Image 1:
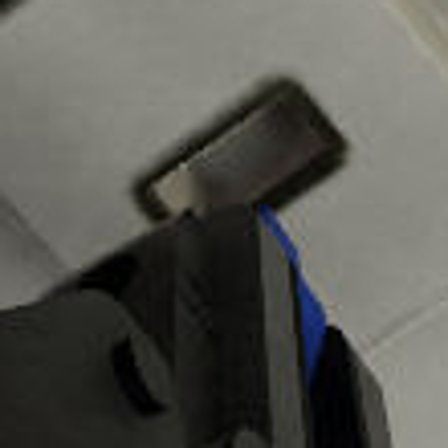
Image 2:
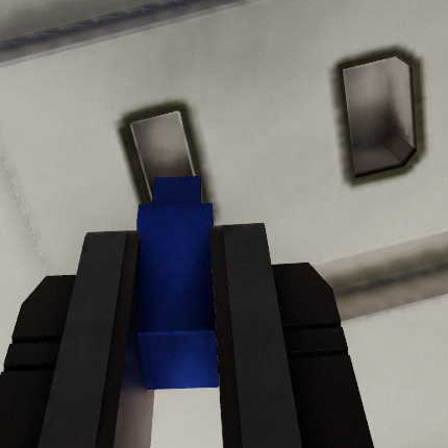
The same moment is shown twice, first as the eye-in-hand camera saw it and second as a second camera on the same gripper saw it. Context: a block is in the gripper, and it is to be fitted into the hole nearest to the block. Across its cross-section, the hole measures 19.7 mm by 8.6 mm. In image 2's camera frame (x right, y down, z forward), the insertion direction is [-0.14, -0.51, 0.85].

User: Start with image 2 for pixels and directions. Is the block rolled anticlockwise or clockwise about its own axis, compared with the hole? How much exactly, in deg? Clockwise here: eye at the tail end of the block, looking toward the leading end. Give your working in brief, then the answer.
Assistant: Across its leading end, its midline runs from (160, 230) to (204, 227)
Matched to the hole, that would run from (160, 232) to (204, 225)
So it's rolled about 8° clockwise
So: 8° clockwise
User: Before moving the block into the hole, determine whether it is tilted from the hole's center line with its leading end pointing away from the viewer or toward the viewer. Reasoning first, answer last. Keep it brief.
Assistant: Leading end at (182, 229)
20 mm back along its center line: (180, 325)
If it were straight, that would be at (202, 307)
The difference has a component of 13.3 px away from the viewer
At about 6.72 px/mm, that's 13.3 / 6.72 = 2.0 mm
Its tail end leans asin(2.0 / 20) = 6° that way, so its leading end points toward the viewer
So: toward
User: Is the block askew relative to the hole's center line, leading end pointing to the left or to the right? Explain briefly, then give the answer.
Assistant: Leading end at (182, 229)
20 mm back along its center line: (180, 325)
If it were straight, that would be at (202, 307)
The difference has a component of 25.9 px to the left
At about 8.28 px/mm, that's 25.9 / 8.28 = 3.1 mm
Its tail end leans asin(3.1 / 20) = 9° that way, so its leading end points to the right
So: right
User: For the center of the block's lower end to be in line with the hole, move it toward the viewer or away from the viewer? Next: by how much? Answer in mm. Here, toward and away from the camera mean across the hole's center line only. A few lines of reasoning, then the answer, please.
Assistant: Image 2: leading end at (182, 229), hole at (169, 172)
Image 1: leading end at (206, 271), hole at (237, 171)
Let g be the gap along the axis, d the offset away from image 2's camera, and s the offset to the right in image 2
s ≈ -0.2 mm
In image 2 it looks 8.3 mm out along the axis: 0.41 g + 0.91 d = 8.3
In image 1 it looks 10.0 mm out along the axis: 0.48 g - 0.72 d - 0.49 s = 10.0
Solving: g = 20.5 mm, d = -0.1 mm
So: 0.1 mm away
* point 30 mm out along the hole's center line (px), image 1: (189, 324)
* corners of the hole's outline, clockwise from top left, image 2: (129, 124), (181, 111), (205, 216), (158, 228)
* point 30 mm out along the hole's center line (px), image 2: (192, 263)
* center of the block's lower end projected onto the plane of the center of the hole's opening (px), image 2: (168, 172)
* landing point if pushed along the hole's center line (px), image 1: (237, 172)
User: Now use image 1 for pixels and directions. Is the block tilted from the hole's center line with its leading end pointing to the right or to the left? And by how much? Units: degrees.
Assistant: 11° left
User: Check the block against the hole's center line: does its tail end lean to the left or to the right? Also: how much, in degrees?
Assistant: 11° right
